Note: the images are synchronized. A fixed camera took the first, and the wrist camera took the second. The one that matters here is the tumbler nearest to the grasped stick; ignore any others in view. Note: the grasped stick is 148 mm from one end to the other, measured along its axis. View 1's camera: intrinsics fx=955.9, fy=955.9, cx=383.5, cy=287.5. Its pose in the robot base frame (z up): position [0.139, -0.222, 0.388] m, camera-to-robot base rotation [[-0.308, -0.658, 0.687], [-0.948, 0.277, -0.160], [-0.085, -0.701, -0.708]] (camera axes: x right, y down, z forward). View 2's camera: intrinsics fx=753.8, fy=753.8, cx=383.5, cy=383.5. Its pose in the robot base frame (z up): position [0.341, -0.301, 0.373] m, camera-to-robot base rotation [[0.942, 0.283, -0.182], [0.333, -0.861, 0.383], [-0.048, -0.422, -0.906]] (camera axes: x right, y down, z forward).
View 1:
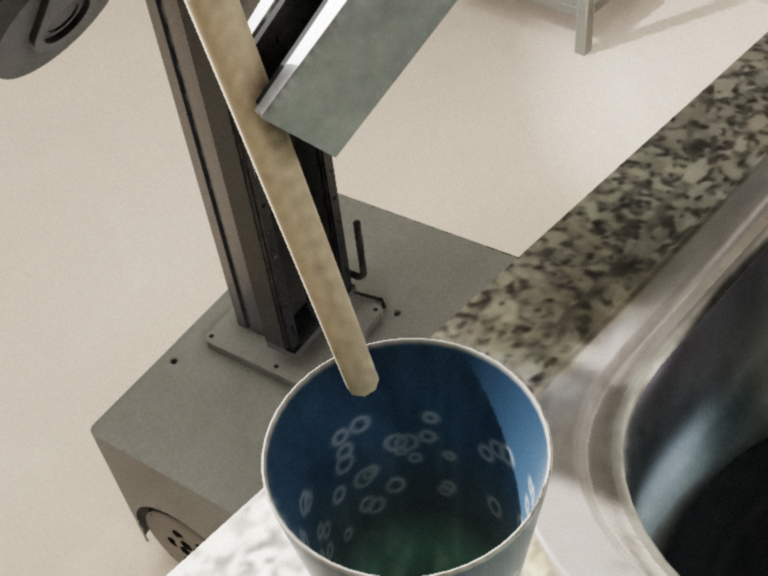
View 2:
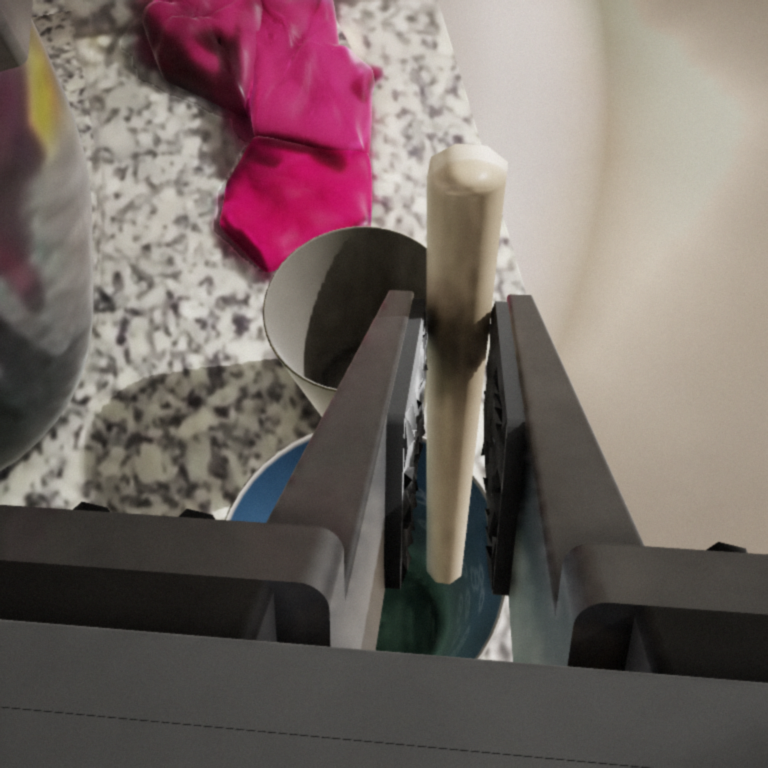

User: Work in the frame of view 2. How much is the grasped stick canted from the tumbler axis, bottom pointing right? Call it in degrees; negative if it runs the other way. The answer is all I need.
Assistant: 0
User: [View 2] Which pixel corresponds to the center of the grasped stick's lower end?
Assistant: [444, 566]
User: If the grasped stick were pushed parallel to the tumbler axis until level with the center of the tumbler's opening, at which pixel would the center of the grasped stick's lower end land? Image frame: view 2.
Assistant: [444, 570]
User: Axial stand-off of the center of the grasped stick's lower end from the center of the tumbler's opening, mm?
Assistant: 5.3 mm
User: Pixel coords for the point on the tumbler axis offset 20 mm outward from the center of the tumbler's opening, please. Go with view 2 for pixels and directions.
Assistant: [354, 546]
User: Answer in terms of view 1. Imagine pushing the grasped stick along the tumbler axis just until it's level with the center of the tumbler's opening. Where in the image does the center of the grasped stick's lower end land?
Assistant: [364, 392]
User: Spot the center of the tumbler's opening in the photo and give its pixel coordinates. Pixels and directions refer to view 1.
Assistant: [405, 446]
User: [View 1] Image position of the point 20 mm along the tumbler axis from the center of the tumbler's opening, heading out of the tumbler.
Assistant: [400, 406]
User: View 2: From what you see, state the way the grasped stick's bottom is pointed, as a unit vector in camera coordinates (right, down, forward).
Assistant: [0.05, 0.55, 0.83]
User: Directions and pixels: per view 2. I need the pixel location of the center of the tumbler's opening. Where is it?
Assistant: [360, 561]
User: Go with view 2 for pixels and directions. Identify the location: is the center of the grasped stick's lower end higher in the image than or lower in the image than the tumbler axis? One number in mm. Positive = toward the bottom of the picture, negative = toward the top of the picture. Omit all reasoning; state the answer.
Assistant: 3.0
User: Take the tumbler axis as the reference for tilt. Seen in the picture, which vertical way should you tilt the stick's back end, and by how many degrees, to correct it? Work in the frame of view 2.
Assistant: Down, 8°
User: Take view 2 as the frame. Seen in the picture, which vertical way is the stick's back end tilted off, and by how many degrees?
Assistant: Up, 8°
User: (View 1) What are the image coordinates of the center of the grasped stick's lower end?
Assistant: [362, 382]
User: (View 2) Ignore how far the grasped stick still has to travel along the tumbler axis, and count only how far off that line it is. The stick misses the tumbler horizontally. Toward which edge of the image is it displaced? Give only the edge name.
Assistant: right
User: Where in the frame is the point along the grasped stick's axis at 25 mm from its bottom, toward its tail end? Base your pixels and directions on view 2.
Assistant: [446, 533]
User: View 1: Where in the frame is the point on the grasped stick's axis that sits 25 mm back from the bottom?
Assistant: [344, 337]
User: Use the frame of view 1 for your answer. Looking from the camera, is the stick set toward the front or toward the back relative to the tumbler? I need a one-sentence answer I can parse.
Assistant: It is set toward the back.
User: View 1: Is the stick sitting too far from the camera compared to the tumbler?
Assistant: Yes
